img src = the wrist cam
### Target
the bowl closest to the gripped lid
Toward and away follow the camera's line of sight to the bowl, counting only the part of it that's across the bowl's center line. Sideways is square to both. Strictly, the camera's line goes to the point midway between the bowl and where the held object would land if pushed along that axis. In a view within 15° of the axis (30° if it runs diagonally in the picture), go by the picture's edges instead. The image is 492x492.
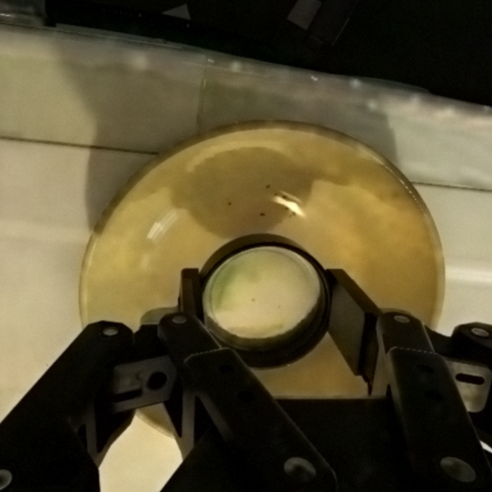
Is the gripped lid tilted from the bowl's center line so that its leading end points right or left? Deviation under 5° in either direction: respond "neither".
neither
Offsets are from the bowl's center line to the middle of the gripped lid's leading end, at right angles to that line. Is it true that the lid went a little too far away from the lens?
No
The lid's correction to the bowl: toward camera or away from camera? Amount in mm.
Away from camera, 6.5 mm.
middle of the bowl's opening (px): (261, 306)
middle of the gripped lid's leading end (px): (258, 294)
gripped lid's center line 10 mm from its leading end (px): (263, 306)
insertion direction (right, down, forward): [-0.01, -0.27, 0.96]
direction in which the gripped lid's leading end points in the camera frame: [-0.03, -0.27, 0.96]
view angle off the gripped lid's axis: 26°
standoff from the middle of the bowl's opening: 2.3 mm
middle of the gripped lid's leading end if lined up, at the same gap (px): (262, 309)
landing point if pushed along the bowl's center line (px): (257, 292)
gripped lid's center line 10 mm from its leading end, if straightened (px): (263, 306)
